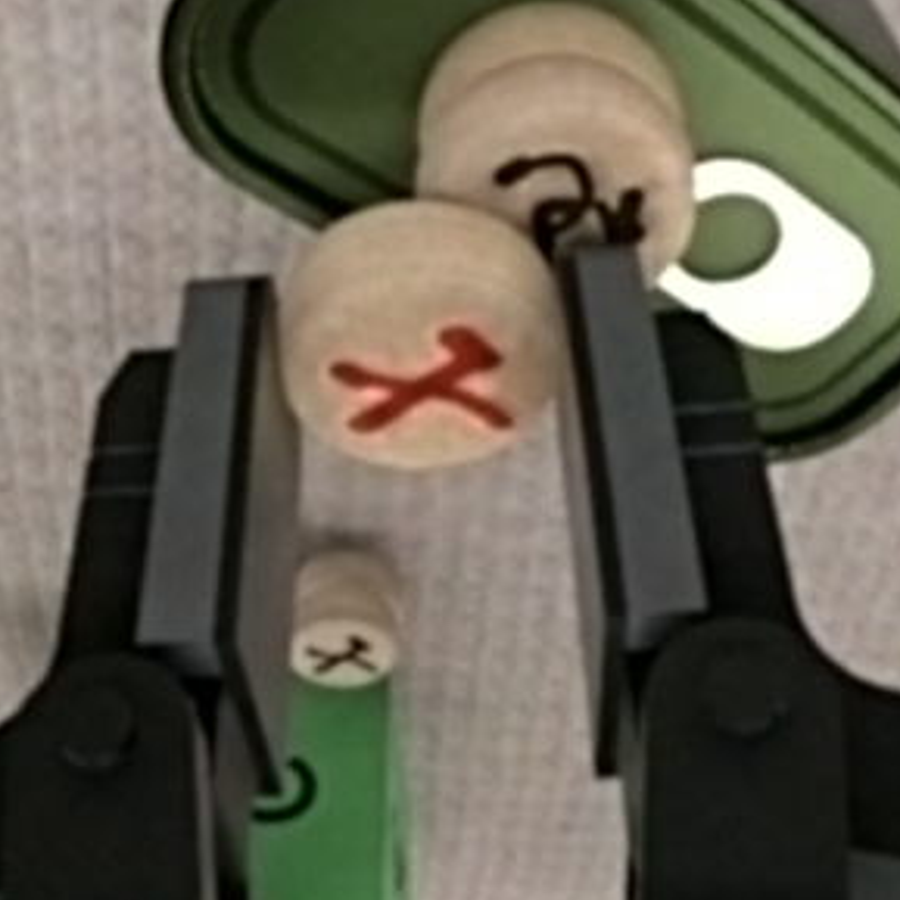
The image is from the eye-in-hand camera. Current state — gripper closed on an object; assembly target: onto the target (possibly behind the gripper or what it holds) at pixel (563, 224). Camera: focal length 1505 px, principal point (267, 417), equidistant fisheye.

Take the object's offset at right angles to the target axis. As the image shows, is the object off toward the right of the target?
No
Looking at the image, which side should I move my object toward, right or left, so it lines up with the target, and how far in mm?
Right, 13.2 mm
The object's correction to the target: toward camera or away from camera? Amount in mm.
Toward camera, 4.8 mm.
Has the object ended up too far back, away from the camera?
Yes
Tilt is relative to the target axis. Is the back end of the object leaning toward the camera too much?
No
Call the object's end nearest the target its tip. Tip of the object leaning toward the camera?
Yes
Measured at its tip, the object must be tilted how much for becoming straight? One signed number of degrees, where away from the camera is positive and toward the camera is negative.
+5°
